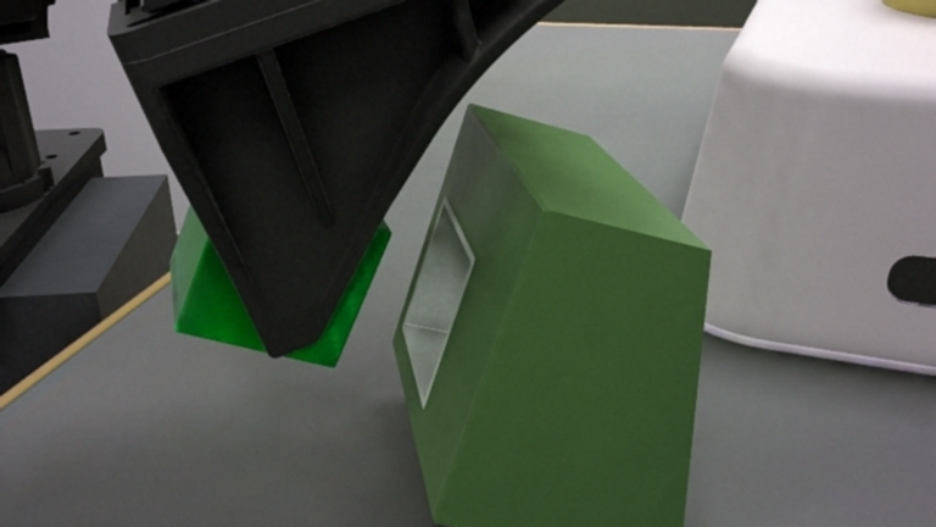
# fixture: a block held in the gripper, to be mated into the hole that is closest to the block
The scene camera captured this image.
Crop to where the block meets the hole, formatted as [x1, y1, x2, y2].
[210, 100, 600, 490]
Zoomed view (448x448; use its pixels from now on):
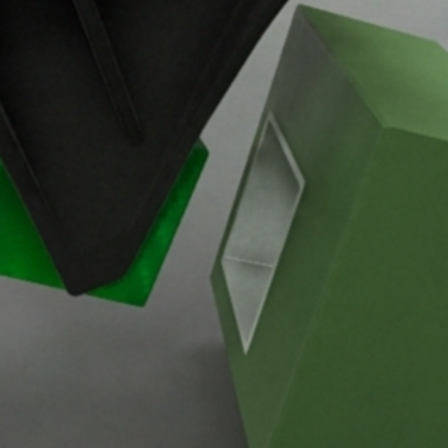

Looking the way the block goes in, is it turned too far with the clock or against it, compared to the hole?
Against it

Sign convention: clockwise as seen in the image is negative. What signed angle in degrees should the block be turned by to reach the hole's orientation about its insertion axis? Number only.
-2

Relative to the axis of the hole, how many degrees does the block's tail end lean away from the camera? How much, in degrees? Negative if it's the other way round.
-9

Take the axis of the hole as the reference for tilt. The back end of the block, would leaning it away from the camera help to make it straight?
Yes

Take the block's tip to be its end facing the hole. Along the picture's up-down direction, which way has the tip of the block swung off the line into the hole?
Downward

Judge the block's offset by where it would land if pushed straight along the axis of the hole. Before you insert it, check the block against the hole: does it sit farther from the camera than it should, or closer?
Farther

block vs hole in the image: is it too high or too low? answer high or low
high

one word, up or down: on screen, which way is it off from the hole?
up
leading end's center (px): (158, 194)
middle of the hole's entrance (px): (258, 225)
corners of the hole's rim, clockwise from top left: (269, 118), (300, 186), (246, 343), (224, 258)
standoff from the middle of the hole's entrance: 23 mm
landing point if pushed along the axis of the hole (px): (257, 215)
